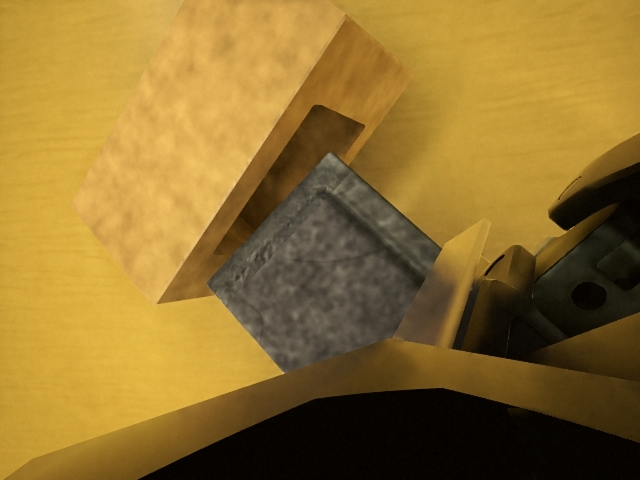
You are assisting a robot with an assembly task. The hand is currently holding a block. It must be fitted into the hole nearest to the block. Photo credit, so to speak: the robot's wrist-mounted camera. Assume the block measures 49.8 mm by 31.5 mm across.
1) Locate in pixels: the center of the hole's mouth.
(292, 187)
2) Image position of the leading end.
(284, 229)
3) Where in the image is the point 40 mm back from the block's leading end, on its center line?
(381, 325)
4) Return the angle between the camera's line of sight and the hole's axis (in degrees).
63.8 deg
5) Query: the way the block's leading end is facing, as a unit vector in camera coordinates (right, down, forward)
[-0.67, -0.66, 0.34]
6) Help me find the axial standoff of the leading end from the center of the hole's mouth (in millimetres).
7.3 mm
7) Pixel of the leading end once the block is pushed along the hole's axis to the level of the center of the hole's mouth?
(268, 213)
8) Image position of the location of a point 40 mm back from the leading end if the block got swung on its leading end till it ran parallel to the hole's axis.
(382, 324)
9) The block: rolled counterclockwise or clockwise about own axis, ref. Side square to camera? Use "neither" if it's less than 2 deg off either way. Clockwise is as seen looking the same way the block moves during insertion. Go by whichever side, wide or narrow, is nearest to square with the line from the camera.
Counterclockwise
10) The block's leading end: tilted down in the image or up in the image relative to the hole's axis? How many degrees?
Up, 0.4 deg
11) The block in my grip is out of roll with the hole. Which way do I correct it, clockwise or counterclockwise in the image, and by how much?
Counterclockwise, by 16.8°.
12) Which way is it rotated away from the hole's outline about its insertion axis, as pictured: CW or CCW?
CW
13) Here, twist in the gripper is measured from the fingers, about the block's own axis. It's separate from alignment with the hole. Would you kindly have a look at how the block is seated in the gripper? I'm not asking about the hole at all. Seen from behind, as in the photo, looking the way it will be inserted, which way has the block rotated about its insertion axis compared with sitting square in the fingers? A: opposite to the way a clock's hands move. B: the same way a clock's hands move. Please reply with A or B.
B
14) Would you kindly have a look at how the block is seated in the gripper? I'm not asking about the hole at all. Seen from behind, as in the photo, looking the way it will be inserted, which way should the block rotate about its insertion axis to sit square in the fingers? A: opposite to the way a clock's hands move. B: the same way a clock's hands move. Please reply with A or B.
A
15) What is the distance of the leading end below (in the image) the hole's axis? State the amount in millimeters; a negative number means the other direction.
10.4
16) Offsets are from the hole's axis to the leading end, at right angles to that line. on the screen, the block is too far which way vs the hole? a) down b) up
a
